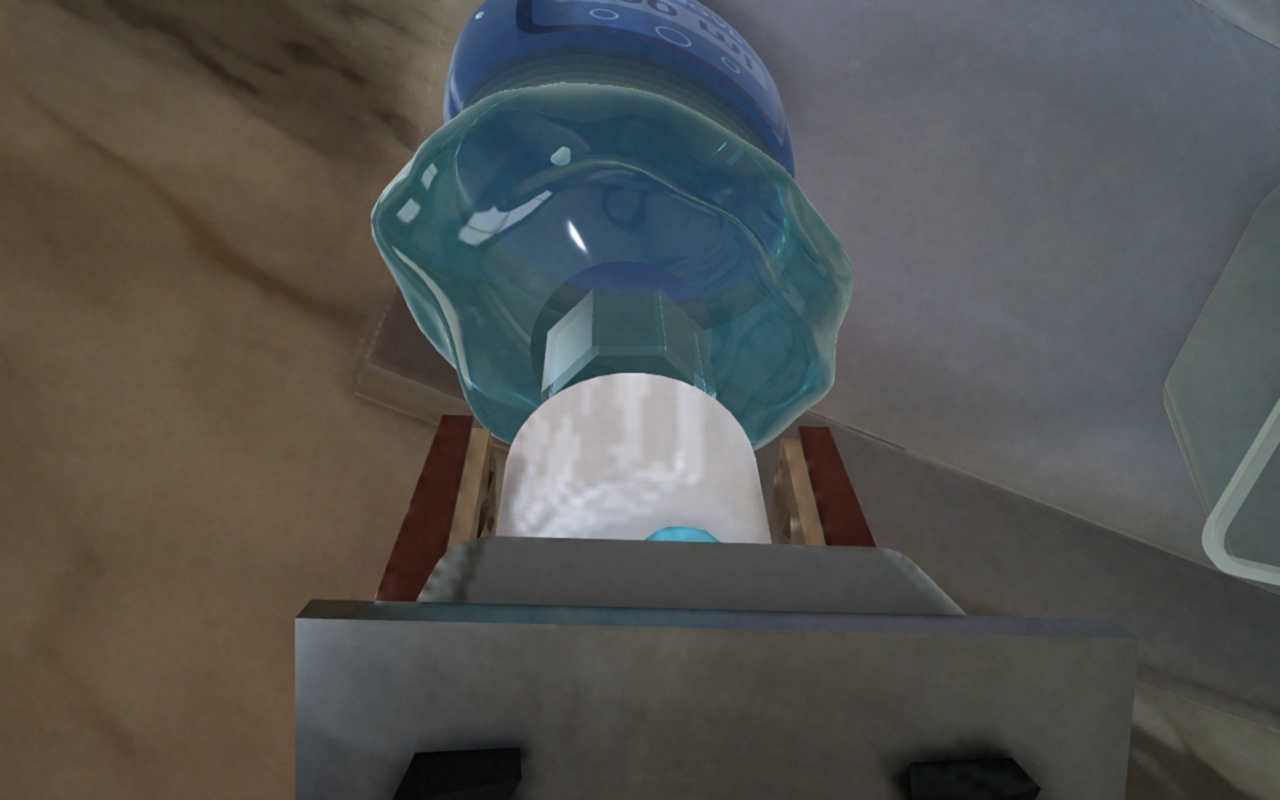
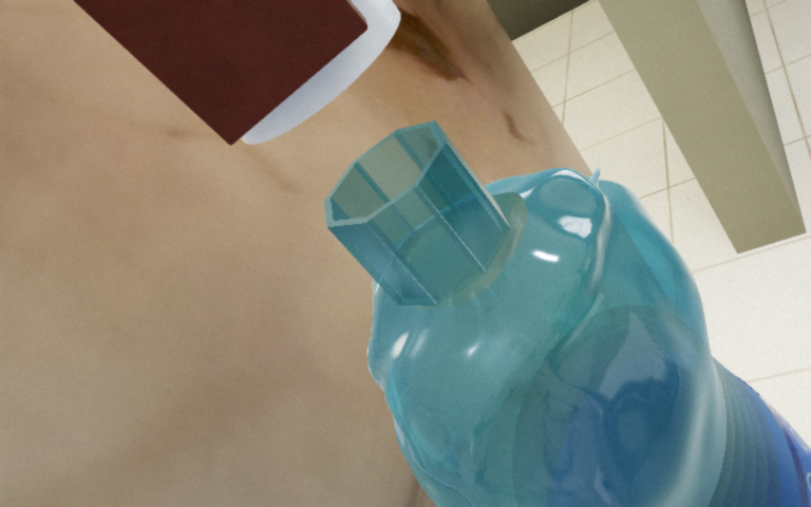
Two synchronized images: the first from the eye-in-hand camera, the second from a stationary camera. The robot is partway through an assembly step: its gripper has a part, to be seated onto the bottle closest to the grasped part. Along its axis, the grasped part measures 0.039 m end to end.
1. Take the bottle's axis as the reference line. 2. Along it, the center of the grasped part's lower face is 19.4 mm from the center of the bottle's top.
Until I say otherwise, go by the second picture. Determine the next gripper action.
Move the part 2.1 mm left. Then guide it straight on.
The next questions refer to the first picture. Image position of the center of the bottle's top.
[628, 424]
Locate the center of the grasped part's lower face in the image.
[631, 485]
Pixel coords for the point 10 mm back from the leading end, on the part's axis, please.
[632, 533]
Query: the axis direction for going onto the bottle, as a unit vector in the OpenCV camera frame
[-0.03, -0.46, 0.88]
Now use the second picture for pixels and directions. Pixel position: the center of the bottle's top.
[381, 172]
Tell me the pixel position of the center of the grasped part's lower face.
[318, 74]
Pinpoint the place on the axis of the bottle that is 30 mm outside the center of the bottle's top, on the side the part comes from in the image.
[262, 27]
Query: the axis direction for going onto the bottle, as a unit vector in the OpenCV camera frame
[0.57, 0.66, 0.48]
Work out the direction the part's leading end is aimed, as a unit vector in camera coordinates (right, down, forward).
[0.58, 0.66, 0.47]
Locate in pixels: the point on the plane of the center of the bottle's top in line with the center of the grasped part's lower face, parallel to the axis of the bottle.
[392, 165]
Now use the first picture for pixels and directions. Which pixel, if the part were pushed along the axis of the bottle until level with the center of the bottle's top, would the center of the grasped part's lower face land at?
[628, 410]
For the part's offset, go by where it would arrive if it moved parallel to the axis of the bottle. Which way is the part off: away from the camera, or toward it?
toward
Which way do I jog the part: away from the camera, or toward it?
away
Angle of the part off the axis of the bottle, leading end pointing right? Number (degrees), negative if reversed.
0
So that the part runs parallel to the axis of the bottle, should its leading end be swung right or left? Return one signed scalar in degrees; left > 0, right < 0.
0
